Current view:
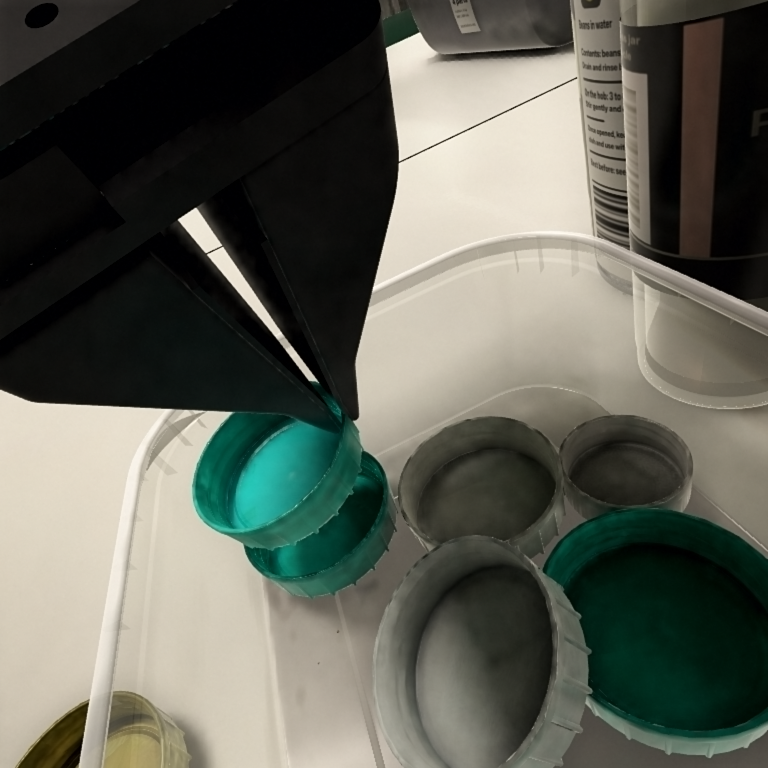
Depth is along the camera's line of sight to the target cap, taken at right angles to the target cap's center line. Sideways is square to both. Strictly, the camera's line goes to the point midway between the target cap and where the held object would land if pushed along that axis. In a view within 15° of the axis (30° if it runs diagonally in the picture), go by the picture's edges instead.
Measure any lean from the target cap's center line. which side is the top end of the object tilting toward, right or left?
left

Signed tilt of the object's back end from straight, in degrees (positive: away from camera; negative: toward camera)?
-4.6°

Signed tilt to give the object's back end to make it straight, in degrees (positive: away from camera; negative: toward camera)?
+4.6°

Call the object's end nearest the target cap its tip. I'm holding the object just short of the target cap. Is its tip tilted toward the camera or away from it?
Away from the camera.
